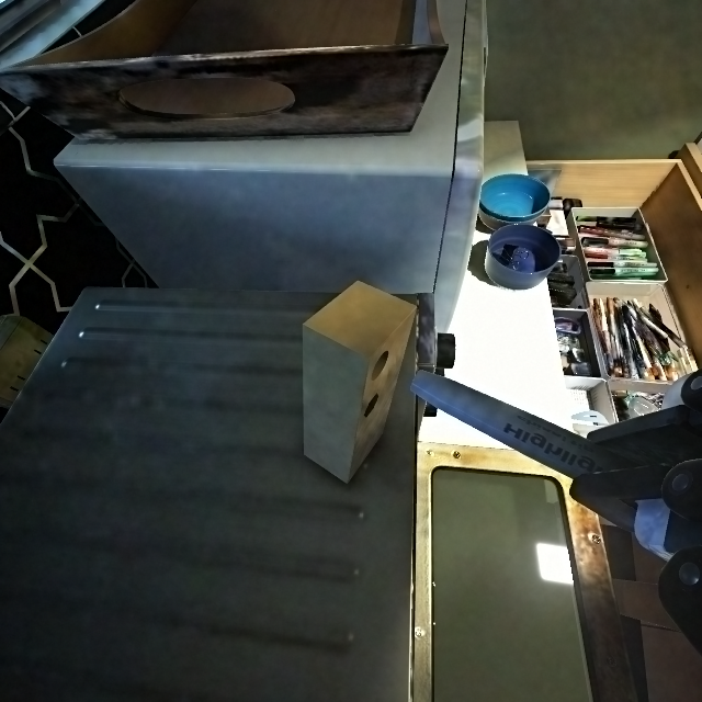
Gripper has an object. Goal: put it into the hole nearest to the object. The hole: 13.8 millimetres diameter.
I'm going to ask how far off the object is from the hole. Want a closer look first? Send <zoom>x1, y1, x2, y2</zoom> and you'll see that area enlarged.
<zoom>320, 250, 510, 440</zoom>
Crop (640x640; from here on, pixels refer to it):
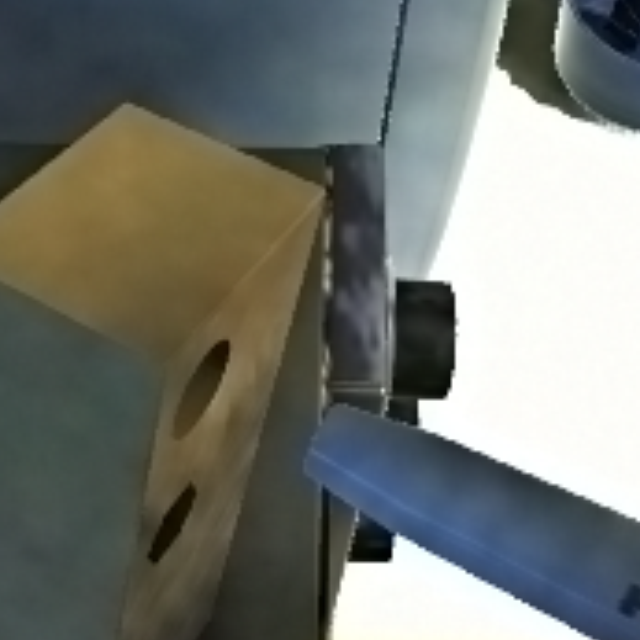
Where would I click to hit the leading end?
(320, 437)
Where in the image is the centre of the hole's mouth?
(201, 390)
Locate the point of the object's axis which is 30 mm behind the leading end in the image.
(572, 559)
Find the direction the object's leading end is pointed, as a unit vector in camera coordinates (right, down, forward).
[-0.83, -0.41, 0.37]
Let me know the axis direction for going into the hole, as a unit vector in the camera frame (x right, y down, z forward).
[-0.83, -0.43, 0.34]
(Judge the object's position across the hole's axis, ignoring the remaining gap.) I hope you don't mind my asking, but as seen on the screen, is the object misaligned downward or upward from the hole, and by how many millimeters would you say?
Upward, 2 mm
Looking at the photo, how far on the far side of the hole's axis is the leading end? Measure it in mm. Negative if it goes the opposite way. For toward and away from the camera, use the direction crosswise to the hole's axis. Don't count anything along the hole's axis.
-1
